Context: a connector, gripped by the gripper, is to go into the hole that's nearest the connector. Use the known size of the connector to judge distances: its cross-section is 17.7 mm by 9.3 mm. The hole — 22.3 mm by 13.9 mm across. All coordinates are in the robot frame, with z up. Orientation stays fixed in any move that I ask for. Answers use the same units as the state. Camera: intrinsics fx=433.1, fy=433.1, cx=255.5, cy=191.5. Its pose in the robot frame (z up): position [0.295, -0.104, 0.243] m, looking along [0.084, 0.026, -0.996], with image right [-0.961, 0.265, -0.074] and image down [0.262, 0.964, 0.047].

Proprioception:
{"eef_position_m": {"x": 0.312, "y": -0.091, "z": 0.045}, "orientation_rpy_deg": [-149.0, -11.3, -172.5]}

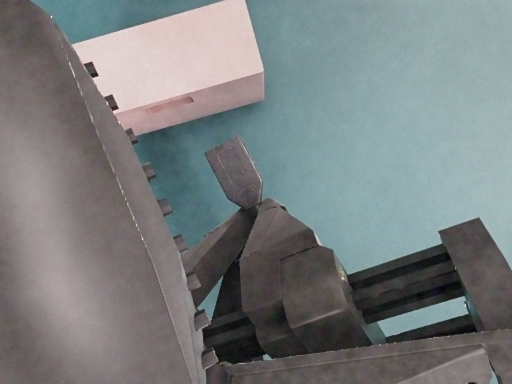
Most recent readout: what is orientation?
[-149.0, -11.3, -172.5]
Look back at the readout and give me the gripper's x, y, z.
{"x": 0.312, "y": -0.091, "z": 0.045}
